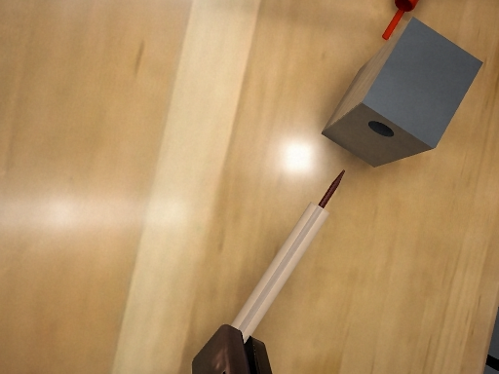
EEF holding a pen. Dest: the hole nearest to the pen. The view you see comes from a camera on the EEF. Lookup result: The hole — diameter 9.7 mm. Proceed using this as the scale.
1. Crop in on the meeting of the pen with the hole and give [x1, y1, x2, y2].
[280, 80, 440, 240]
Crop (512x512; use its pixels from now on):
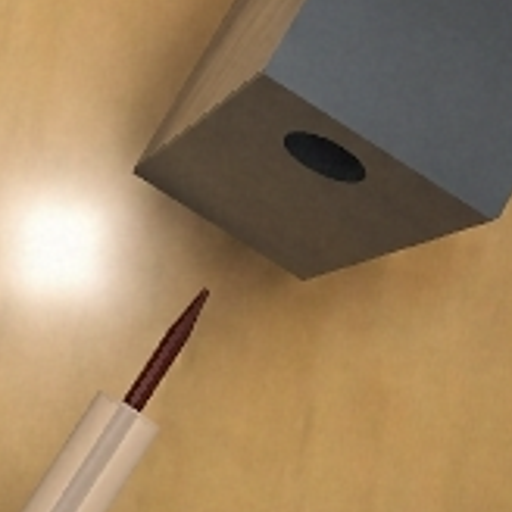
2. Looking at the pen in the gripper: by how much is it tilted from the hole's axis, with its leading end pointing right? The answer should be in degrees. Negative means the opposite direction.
2
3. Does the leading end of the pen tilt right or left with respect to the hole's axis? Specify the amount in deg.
2° right
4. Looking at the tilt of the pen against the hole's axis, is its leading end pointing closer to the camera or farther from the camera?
closer
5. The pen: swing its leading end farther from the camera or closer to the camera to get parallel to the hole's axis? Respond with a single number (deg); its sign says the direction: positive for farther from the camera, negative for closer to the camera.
4
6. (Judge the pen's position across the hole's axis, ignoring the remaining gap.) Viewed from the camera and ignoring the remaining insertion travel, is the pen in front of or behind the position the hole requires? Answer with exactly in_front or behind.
behind
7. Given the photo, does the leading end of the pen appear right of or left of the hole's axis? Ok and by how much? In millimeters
3.8 mm left
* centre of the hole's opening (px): (324, 157)
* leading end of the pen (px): (206, 290)
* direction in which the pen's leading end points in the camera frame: [0.55, -0.83, 0.04]
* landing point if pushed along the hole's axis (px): (284, 158)
